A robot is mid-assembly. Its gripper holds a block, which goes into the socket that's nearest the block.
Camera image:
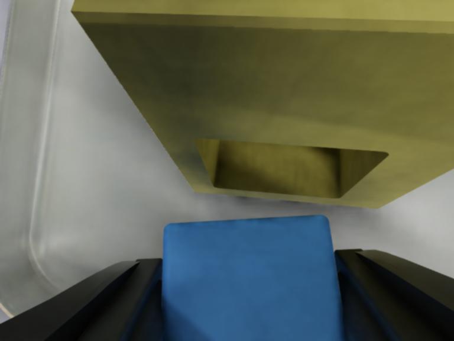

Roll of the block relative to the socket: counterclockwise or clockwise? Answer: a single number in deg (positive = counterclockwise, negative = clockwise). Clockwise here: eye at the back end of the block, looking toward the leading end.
0
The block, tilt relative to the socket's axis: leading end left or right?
Left
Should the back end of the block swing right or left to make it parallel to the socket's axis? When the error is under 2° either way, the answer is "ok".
Left
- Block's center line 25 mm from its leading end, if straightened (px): (236, 329)
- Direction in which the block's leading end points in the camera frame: [-0.04, -0.94, 0.33]
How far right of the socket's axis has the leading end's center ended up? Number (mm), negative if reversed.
-8.3
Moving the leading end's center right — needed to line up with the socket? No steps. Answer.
Yes
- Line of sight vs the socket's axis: 71°
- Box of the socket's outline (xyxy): [192, 137, 392, 199]
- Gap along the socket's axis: 15.4 mm
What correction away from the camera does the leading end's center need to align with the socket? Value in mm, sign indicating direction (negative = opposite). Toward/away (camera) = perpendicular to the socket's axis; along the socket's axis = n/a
-4.1
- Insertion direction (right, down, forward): [0.11, -0.94, 0.32]
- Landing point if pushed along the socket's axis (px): (250, 176)
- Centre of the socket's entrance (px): (280, 174)
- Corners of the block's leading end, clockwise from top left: (161, 222), (329, 212), (303, 234), (191, 240)
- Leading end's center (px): (246, 229)
